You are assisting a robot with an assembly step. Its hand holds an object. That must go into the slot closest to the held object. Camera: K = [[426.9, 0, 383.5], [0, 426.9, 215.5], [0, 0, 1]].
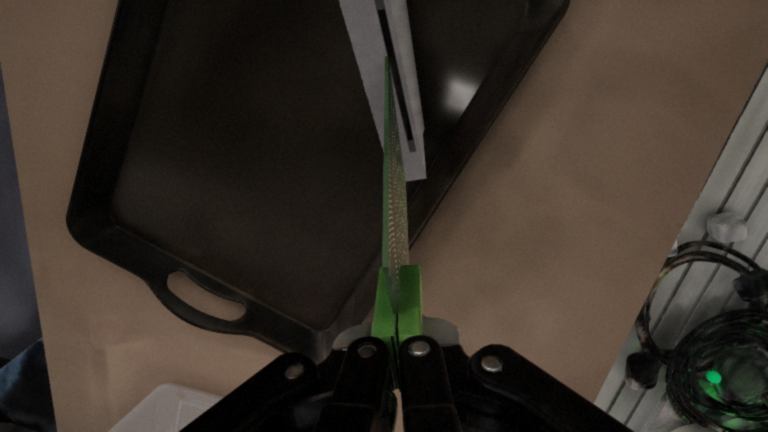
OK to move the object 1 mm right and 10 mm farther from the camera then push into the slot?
Not yet. That move goes the wrong way. Tilt the object's rear end 4 degrees farther from the camera, pivoting on its leading end. Roll it 5 degrees counterclockwise, as seen from its rear end. Shift the object 1 mm right and 10 mm closer to the camera. Then slide it straight in.
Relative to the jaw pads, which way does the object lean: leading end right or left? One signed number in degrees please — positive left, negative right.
1
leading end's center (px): (396, 128)
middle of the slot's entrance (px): (397, 83)
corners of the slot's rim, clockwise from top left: (377, 10), (384, 8), (413, 139), (407, 140)
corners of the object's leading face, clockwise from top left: (384, 56), (388, 55), (405, 184), (403, 184)
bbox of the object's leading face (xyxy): [384, 55, 405, 184]
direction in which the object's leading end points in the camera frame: [0.01, -0.72, 0.69]
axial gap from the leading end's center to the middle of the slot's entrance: 27 mm
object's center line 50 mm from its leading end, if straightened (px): (398, 198)
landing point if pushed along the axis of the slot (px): (396, 98)
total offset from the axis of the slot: 10 mm
